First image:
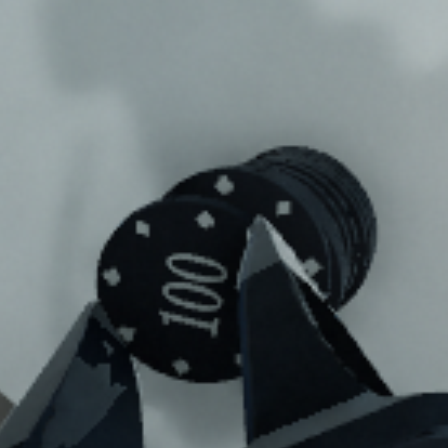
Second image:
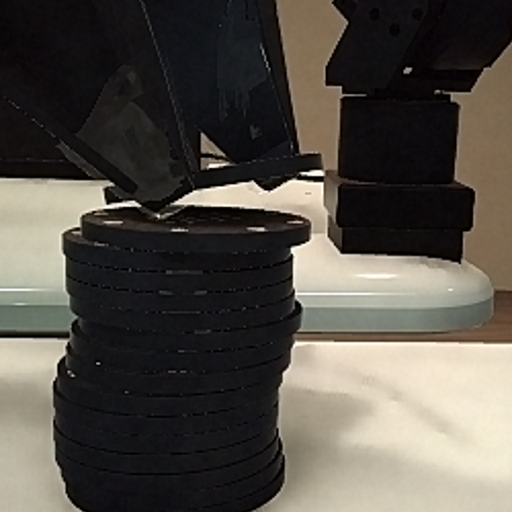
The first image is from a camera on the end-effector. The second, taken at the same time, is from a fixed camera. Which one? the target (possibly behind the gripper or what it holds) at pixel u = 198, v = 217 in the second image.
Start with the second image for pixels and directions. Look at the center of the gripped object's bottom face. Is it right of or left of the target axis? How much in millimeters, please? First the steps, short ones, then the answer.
Leading end at (217, 186), target at (198, 217)
Gap along the axis ≈ 4.9 mm
Pushed straight on, it lands at (216, 214)
Its miss has a component of 17.6 px right
Scale that way ≈ 5.82 px/mm
Offset = 17.6 / 5.82 = 3.0 mm
So: 3.0 mm right
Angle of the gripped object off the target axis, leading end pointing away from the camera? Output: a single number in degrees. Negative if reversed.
-5
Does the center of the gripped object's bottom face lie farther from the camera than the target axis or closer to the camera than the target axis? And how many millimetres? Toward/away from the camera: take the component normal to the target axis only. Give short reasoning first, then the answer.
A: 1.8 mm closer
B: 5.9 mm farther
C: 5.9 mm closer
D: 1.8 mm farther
The second image: leading end at (217, 186), target at (198, 217)
The first image: leading end at (196, 288), target at (231, 266)
Let g be the gap along the axis, d the offset away from the second image's camera, and s the offset to the right in the second image
s ≈ 3.0 mm
In the second image it looks 5.5 mm out along the axis: 0.99 g + 0.12 d = 5.5
In the first image it looks 7.8 mm out along the axis: 0.41 g + 0.88 d + 0.22 s = 7.8
Solving: g = 4.8 mm, d = 5.9 mm
So: B
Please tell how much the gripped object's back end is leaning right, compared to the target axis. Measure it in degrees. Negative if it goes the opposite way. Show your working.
Leading end at (217, 186)
10 mm back along its center line: (207, 130)
If it were straight, that would be at (218, 129)
The difference has a component of 11.2 px left
At about 5.77 px/mm, that's 11.2 / 5.77 = 1.9 mm
Its back end leans asin(1.9 / 10) = 11° that way, so its leading end points right
So: -11
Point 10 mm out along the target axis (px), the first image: (214, 281)
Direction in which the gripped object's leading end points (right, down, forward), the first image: [0.19, -0.31, 0.93]
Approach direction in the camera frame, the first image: [0.32, -0.13, 0.94]
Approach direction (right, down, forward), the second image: [-0.05, 0.99, 0.15]
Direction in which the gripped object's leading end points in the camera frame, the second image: [0.16, 0.98, 0.10]
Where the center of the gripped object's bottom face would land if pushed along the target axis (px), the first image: (204, 280)
